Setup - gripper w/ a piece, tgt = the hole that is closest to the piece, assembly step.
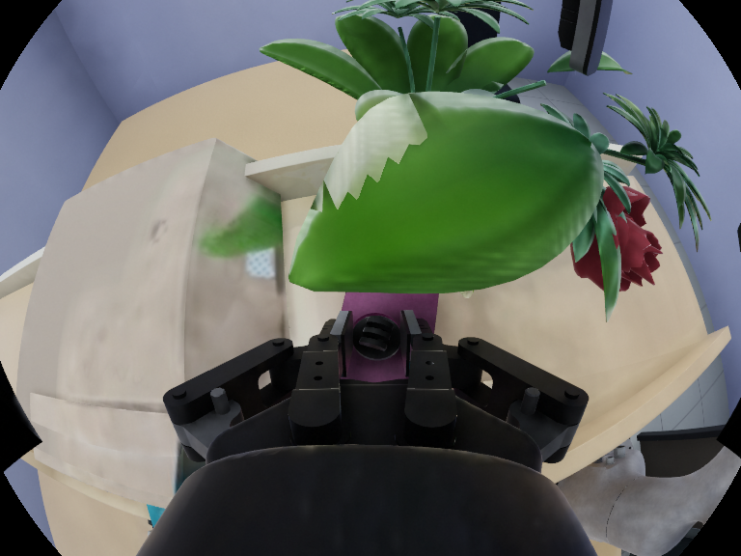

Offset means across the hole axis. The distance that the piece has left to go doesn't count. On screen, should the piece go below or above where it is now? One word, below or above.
above

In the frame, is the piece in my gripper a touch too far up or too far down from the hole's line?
down

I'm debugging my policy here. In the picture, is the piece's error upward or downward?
Downward
